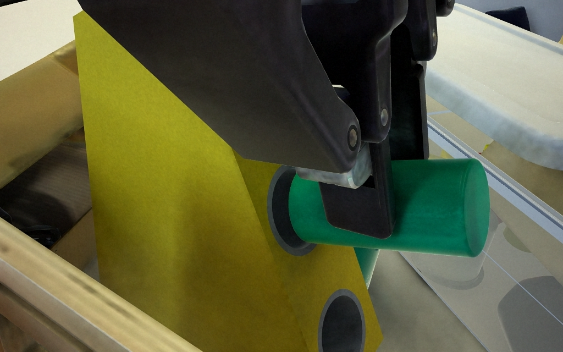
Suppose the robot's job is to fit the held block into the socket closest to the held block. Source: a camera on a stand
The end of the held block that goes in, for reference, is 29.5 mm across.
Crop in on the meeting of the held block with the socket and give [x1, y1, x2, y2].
[190, 32, 510, 352]
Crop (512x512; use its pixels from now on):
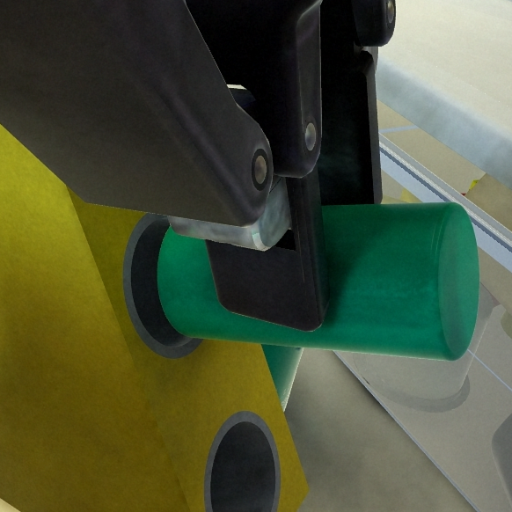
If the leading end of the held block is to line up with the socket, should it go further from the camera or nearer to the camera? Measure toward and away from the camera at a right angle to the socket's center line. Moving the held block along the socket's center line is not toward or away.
nearer
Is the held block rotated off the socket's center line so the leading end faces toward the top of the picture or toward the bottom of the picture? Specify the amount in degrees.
up, 6°
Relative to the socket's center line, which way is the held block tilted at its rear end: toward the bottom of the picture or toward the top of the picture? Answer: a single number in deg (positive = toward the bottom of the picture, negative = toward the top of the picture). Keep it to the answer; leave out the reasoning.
6
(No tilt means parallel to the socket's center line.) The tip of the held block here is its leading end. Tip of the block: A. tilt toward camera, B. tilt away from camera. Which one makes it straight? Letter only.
B
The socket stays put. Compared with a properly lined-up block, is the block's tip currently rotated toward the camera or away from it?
The tip is rotated 2° toward the camera.
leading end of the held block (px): [192, 273]
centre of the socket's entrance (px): [172, 281]
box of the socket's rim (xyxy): [130, 217, 210, 346]
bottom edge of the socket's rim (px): [178, 346]
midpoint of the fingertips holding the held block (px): [308, 259]
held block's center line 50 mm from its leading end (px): [408, 279]
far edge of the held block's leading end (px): [225, 270]
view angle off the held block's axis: 56°
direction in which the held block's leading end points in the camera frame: [-0.80, 0.01, 0.61]
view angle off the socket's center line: 52°
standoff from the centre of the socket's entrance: 5 mm
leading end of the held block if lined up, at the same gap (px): [190, 280]
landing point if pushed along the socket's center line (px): [175, 274]
